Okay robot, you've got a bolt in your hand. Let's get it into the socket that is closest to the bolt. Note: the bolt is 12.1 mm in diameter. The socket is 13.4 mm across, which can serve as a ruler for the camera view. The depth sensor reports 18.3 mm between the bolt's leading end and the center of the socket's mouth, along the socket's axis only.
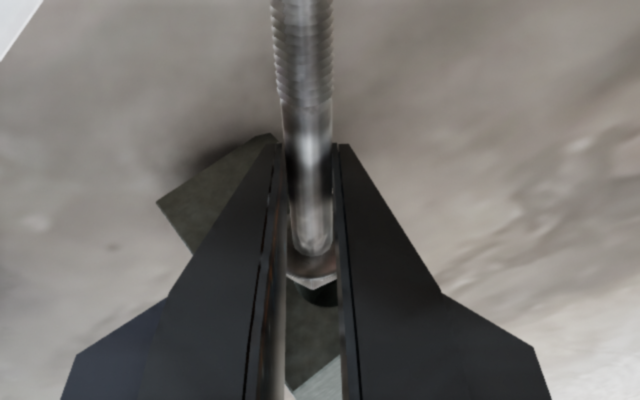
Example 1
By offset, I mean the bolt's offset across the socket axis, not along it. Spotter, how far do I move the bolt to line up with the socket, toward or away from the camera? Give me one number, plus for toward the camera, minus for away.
-8 mm
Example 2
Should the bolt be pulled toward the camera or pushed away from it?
pushed
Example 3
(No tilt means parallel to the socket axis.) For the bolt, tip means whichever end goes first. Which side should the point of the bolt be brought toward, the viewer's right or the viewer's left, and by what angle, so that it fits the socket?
The viewer's right, 11°
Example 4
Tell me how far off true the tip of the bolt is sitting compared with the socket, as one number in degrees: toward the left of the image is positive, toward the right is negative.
11°
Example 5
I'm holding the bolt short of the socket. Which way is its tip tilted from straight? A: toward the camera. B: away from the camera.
A
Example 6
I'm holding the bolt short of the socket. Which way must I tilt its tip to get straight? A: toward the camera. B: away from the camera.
B
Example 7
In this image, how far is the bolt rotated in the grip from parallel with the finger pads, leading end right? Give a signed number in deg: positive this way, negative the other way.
-1
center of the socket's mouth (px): (330, 272)
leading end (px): (313, 264)
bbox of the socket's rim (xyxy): [293, 239, 368, 307]
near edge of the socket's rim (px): (342, 304)
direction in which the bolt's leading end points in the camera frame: [0.01, 0.67, 0.75]
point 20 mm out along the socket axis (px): (309, 207)
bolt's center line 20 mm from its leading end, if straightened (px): (281, 178)
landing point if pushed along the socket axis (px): (333, 317)
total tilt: 11 degrees
